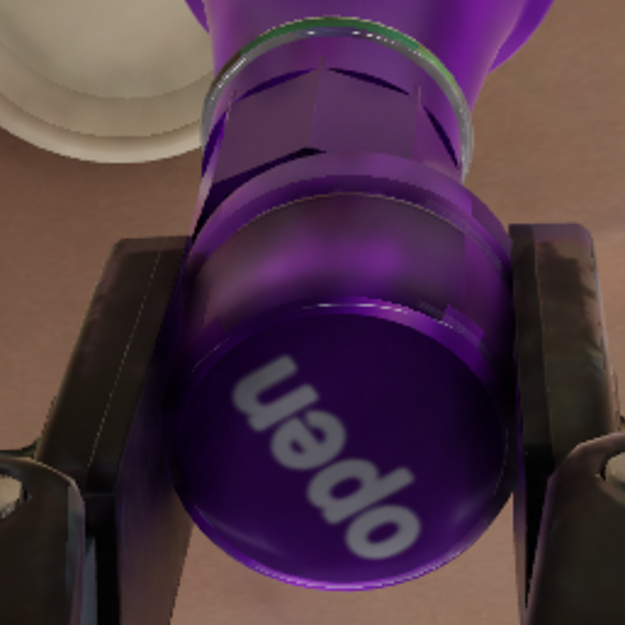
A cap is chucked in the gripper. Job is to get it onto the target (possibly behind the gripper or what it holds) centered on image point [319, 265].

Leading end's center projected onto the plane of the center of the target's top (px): (358,270)
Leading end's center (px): (354,302)
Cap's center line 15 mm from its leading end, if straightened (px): (339,436)
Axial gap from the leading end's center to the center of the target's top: 4.0 mm
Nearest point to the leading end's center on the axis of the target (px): (314,297)
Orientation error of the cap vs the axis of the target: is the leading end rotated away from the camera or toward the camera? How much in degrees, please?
Away, 3°
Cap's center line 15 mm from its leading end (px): (343,429)
